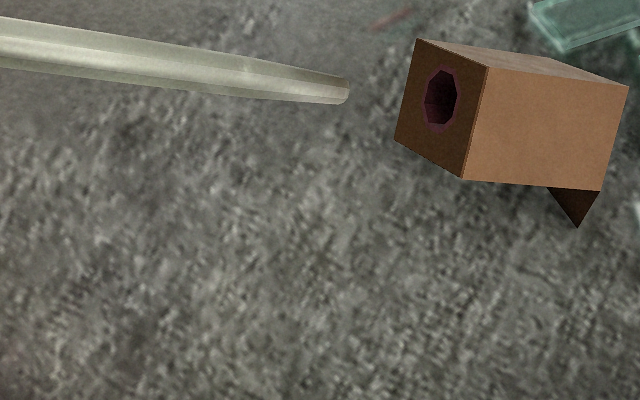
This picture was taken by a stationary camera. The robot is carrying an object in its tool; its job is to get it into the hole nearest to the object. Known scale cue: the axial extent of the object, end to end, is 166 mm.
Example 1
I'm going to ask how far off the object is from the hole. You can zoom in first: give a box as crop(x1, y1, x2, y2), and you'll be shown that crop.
crop(210, 0, 540, 330)
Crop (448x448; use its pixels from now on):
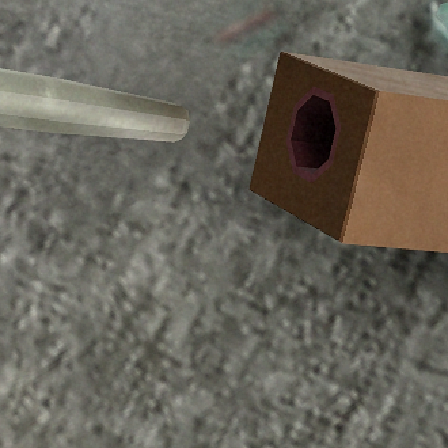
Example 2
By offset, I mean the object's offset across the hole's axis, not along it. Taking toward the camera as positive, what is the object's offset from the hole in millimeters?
-2.5 mm
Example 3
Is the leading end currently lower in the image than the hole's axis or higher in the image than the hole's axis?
Lower
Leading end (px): [181, 123]
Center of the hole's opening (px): [312, 134]
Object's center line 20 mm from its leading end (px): [88, 109]
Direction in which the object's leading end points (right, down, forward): [0.88, 0.08, 0.47]
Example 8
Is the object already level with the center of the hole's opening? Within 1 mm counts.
No
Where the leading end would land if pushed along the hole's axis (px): [305, 138]
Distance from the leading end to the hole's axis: 0.27 cm
